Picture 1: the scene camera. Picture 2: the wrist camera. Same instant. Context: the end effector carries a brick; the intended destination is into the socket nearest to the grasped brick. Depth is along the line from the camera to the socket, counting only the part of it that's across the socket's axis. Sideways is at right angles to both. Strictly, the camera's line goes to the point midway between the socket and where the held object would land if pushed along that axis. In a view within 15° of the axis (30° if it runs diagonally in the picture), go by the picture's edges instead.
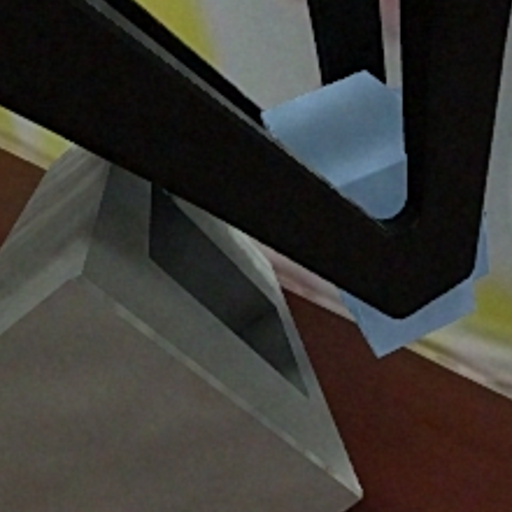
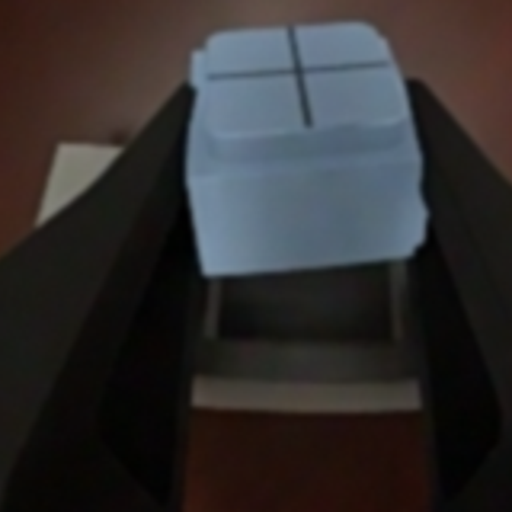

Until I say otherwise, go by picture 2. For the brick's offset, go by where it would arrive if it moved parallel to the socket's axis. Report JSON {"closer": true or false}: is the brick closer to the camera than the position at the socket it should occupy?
{"closer": false}
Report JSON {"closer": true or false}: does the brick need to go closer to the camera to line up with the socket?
{"closer": true}
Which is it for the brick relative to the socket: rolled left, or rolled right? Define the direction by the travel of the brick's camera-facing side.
Right
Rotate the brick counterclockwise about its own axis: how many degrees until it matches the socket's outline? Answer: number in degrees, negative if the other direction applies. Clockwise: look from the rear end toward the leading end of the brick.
-8
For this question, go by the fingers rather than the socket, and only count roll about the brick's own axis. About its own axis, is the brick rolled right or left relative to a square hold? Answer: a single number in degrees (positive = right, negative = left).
6
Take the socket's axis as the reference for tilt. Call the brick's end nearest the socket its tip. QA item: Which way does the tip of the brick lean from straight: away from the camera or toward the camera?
The tip leans 15° toward the camera.
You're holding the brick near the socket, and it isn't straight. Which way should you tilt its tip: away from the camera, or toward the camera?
away
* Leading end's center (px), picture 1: [319, 238]
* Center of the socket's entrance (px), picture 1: [230, 288]
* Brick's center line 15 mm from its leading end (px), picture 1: [400, 202]
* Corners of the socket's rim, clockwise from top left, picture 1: [151, 178], [276, 306], [311, 401], [148, 257]
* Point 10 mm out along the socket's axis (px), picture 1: [277, 251]
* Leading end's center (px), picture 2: [302, 195]
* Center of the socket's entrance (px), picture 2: [304, 256]
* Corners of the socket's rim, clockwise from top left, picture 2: [220, 179], [392, 181], [402, 340], [203, 337]
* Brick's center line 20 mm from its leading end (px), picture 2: [299, 94]
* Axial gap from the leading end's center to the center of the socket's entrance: 16.7 mm
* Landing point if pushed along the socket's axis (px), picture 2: [303, 242]
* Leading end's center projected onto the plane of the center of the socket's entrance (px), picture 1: [241, 299]
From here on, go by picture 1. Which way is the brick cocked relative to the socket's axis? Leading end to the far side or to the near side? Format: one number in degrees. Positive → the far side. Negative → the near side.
-7
